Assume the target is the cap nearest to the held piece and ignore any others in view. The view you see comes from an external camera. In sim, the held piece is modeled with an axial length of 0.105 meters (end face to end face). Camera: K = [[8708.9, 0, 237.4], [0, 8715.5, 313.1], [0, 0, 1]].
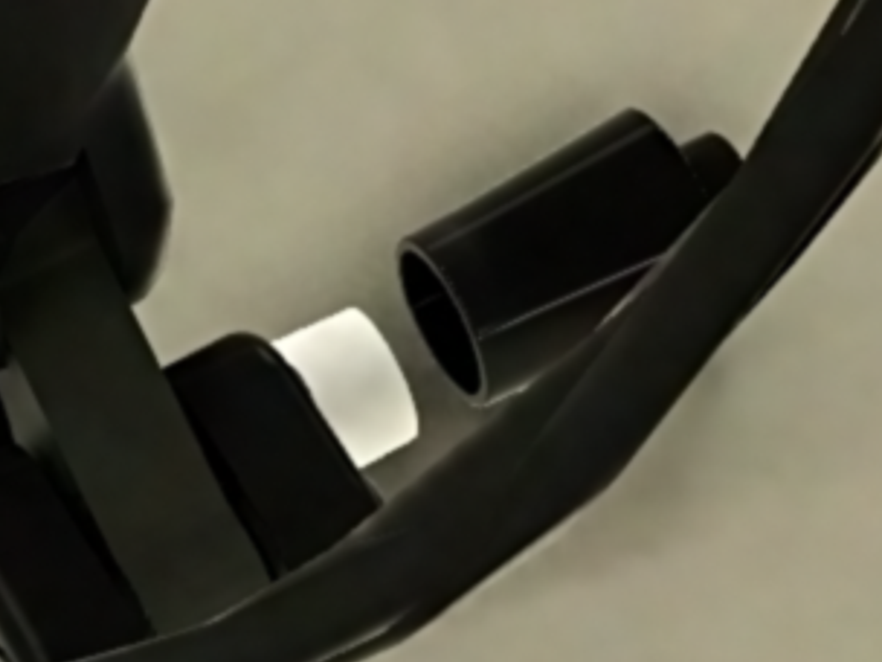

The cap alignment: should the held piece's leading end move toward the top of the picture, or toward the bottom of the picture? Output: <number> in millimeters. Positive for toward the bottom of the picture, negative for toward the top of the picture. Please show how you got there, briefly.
Leading end at [381, 373], cap at [440, 322]
Gap along the axis ≈ 6.3 mm
Pushed straight in, it lands at [446, 341]
Its miss has a component of 19.4 px toward the bottom of the picture
Scale that way ≈ 12.07 px/mm
Offset = 19.4 / 12.07 = 1.6 mm
Answer: -1.6
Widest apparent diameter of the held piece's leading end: 146 px
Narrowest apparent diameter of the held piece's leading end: 38 px
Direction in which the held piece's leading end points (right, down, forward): [0.87, -0.43, 0.25]
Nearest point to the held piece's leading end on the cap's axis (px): [375, 355]
